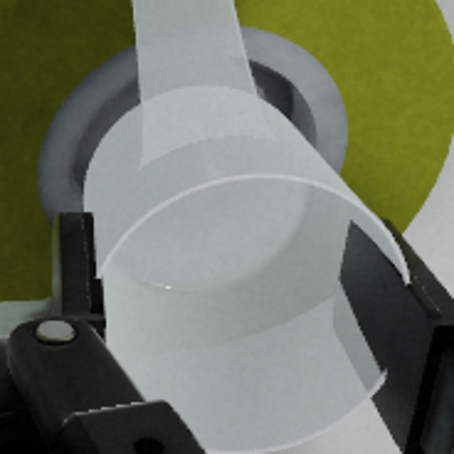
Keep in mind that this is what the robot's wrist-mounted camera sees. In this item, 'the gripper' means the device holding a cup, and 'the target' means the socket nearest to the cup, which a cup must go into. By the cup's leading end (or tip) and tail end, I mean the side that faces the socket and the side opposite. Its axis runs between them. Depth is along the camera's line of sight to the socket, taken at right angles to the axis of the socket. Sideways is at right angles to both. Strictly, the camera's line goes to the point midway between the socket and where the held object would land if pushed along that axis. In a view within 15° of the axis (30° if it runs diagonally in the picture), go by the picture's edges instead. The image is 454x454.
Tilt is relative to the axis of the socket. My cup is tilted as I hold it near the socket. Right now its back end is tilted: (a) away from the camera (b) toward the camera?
b

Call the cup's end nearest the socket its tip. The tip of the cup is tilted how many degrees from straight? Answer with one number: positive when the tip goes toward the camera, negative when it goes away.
-15°

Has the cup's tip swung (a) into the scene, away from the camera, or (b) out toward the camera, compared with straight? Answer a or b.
a

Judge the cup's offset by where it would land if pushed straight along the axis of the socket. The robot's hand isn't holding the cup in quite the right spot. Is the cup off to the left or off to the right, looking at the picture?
It's off to the left.

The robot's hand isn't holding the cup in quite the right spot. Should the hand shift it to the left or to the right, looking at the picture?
It should shift it to the right.

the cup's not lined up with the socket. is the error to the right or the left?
to the left
